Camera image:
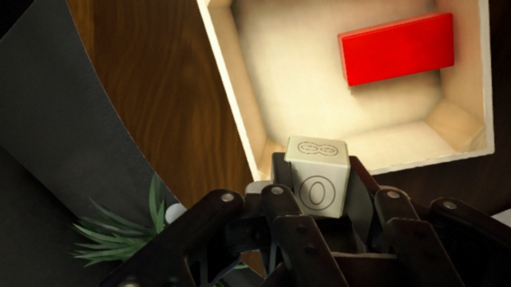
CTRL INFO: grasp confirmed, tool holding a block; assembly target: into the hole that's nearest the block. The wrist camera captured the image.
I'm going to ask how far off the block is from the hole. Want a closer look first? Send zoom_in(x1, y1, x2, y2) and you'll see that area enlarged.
zoom_in(210, 110, 380, 280)
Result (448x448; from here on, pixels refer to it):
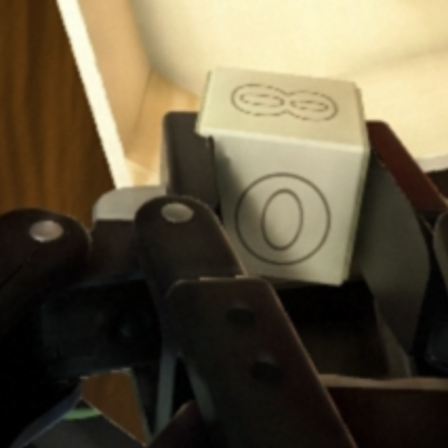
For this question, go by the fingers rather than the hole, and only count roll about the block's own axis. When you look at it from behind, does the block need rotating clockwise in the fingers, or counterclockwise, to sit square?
counterclockwise
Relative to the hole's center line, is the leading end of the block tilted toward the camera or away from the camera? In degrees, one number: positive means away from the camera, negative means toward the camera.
4
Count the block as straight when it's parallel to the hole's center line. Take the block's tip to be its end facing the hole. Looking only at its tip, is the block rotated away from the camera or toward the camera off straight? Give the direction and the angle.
Away from the camera, 4°
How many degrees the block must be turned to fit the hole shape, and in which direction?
3° counterclockwise
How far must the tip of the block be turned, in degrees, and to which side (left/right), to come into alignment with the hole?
15 degrees, right
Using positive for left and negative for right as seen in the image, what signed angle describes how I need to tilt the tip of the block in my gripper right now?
-15°
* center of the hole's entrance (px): [298, 331]
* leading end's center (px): [266, 234]
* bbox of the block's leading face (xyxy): [183, 187, 348, 289]
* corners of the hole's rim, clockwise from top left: [218, 295], [370, 279], [394, 376], [215, 390]
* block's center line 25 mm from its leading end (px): [282, 124]
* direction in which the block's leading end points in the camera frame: [-0.05, 0.90, 0.43]
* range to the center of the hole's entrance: 19.6 cm
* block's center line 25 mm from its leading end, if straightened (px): [247, 122]
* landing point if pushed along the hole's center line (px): [282, 332]
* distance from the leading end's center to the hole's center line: 3.2 mm
